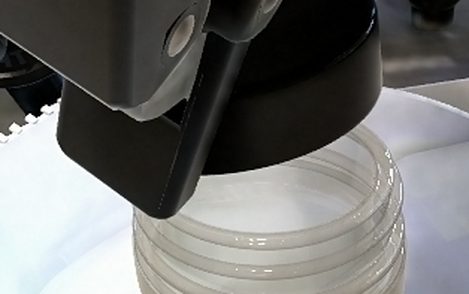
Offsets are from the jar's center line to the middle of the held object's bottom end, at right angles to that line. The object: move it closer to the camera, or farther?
Closer

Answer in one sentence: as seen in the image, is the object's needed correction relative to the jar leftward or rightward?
Its needed correction is rightward.

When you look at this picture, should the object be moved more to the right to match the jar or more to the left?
right

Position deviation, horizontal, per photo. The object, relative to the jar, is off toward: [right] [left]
Left

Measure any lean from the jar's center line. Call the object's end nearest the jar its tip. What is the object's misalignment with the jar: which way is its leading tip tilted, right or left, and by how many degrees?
Right, 4.9 degrees

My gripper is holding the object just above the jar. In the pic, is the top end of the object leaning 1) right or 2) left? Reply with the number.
2

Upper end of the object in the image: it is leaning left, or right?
left
